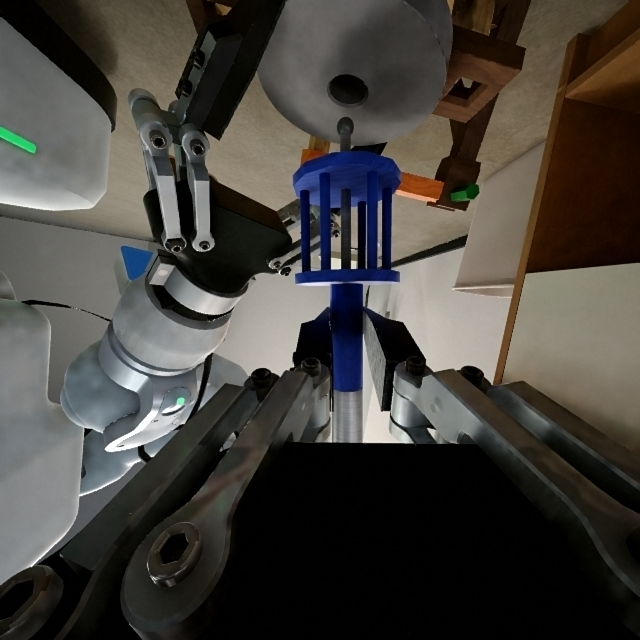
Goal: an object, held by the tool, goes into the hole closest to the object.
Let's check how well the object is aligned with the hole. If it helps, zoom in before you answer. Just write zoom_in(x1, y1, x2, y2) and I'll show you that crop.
zoom_in(280, 50, 430, 200)
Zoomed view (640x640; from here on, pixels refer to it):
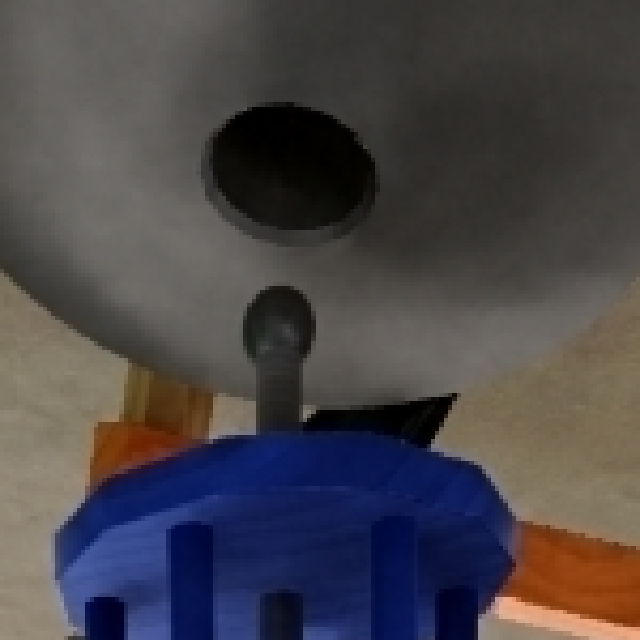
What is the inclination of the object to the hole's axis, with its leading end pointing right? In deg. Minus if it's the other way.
-10
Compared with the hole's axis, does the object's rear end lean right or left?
Right
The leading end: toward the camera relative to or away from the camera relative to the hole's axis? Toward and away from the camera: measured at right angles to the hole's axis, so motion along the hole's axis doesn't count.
Away
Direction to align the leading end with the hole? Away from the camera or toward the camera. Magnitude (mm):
Toward, 4.1 mm
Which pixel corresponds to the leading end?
(278, 291)
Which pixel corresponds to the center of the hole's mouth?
(288, 180)
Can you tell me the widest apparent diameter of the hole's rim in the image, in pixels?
167 px
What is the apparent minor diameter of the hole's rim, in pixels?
130 px
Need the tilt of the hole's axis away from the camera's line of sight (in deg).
54°
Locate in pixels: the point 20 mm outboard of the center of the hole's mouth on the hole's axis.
(256, 381)
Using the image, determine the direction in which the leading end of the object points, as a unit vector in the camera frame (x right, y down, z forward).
[-0.02, -1.00, -0.10]
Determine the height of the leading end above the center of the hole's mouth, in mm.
8.2 mm
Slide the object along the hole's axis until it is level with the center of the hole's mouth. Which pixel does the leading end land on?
(291, 211)
